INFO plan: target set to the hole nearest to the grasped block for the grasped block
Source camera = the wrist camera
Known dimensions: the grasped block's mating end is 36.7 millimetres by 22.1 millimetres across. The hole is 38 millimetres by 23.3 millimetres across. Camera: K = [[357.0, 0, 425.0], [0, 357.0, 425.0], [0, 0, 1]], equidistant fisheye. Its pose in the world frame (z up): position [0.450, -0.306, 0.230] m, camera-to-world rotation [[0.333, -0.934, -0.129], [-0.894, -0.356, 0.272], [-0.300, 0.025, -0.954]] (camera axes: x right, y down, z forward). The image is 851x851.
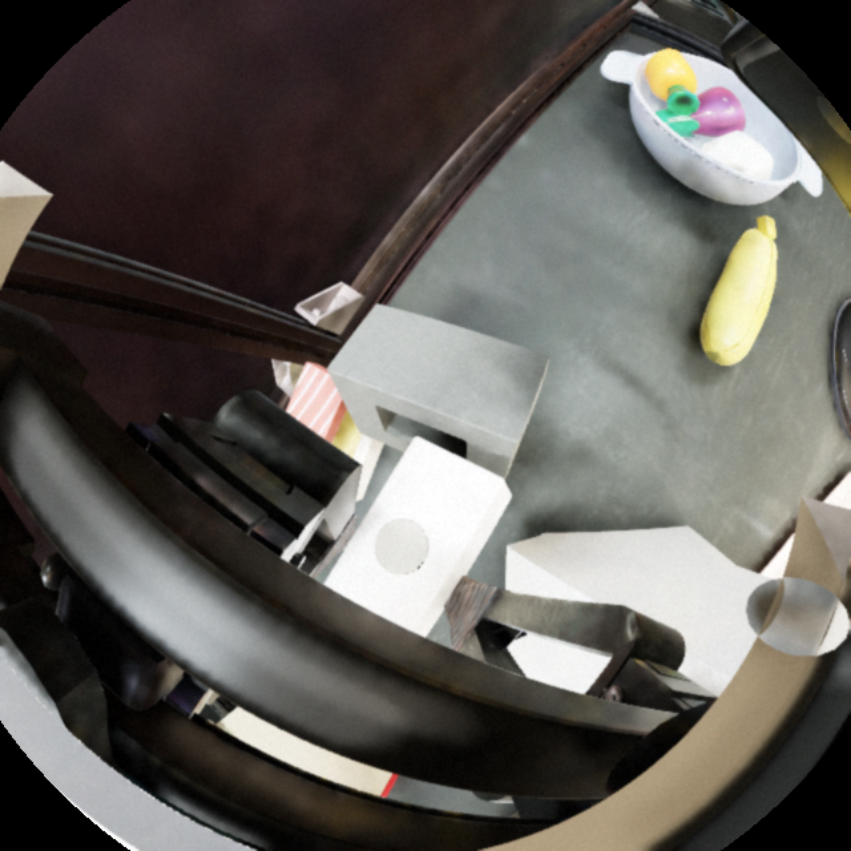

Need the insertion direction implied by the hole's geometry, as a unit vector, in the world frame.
[0.85, 0.00, -0.53]

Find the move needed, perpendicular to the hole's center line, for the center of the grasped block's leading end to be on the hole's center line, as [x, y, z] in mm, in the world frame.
[-2.4, 20.9, -3.9]

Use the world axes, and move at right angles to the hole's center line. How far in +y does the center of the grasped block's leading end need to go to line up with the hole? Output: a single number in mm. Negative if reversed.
20.9

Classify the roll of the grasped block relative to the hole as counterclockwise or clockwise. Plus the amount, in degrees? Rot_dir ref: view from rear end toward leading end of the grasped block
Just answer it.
13 deg counterclockwise

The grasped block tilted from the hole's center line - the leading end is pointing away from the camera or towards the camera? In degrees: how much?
11 deg towards

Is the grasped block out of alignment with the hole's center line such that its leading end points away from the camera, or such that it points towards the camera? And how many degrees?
11 deg towards

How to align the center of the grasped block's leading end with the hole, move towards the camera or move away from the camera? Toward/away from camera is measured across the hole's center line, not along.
away

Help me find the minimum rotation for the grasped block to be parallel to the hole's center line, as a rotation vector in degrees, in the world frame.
[3, 10, 5]

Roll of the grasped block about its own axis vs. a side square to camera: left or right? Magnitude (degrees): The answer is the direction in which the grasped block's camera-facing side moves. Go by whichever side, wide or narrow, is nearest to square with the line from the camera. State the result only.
22 deg left

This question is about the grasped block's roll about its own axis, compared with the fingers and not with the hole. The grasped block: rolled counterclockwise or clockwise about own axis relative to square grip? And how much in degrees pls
34 deg counterclockwise
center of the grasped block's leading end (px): (465, 465)
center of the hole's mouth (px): (421, 436)
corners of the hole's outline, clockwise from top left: (374, 404), (467, 441), (465, 466), (385, 432)
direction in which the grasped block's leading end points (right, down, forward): [0.52, -0.83, 0.20]
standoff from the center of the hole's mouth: 5.7 mm
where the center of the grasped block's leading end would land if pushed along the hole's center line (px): (471, 451)
